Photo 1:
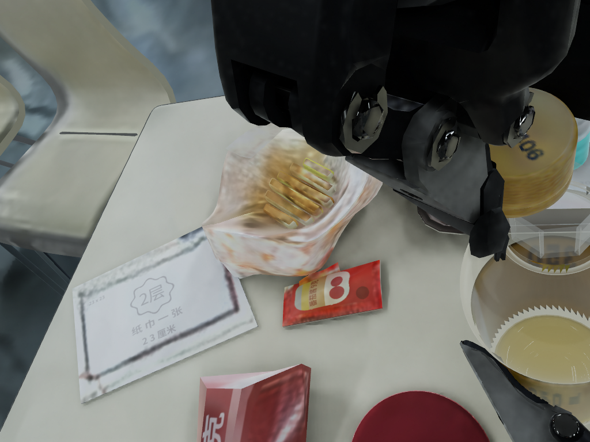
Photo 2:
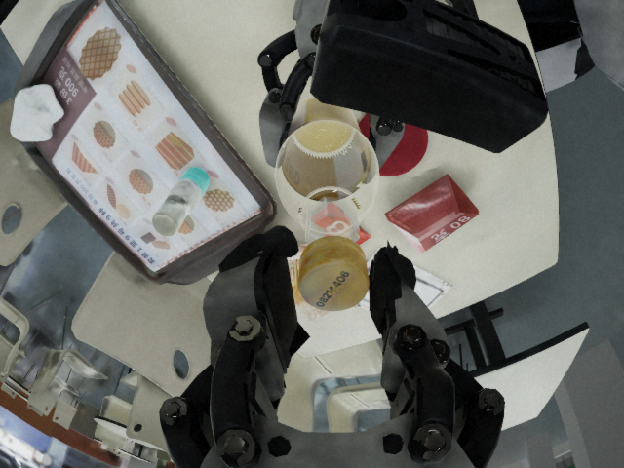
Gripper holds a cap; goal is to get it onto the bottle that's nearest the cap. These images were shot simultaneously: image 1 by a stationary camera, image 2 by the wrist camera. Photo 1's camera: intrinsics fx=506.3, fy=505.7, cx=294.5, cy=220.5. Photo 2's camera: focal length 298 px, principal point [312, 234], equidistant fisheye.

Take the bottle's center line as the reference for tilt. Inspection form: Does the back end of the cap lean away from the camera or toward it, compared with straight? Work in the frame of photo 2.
The back end leans 3° toward the camera.
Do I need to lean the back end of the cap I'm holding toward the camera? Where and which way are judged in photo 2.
No.
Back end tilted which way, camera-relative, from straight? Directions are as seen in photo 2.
Toward the camera.
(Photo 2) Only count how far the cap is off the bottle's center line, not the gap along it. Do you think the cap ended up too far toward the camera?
No
